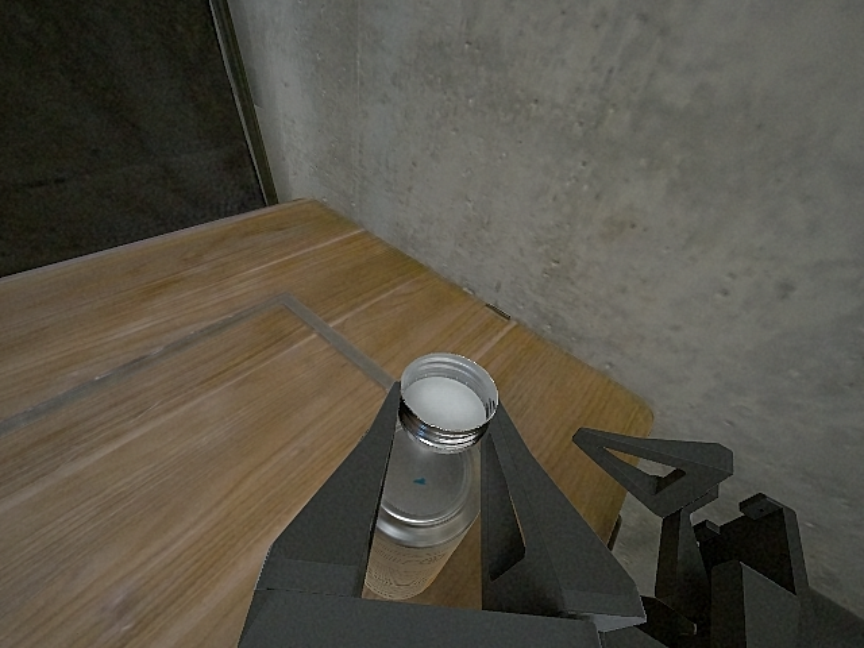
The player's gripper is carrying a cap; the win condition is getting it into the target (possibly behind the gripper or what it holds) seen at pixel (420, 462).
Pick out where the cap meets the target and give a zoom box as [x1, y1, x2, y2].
[320, 330, 540, 550]
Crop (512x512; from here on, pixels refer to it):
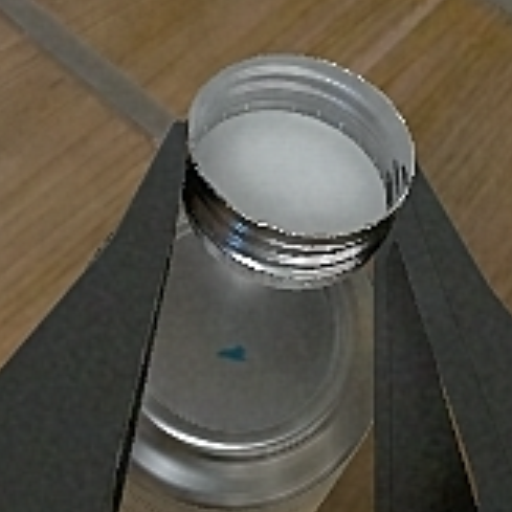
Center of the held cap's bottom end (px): (284, 196)
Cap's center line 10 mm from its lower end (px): (294, 161)
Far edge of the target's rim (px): (262, 214)
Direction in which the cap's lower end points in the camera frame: [-0.16, 0.77, 0.62]
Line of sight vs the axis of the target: 25°
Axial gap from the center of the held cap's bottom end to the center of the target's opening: 31 mm
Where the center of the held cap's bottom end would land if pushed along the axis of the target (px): (259, 278)

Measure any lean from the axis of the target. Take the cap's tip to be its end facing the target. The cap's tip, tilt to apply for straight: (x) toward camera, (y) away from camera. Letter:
y

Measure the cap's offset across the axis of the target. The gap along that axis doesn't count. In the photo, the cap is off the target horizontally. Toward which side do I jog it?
The left side

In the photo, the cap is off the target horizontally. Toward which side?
The right side

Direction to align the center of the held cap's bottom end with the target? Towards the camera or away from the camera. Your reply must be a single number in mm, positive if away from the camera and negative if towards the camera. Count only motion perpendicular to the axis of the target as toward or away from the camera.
-8
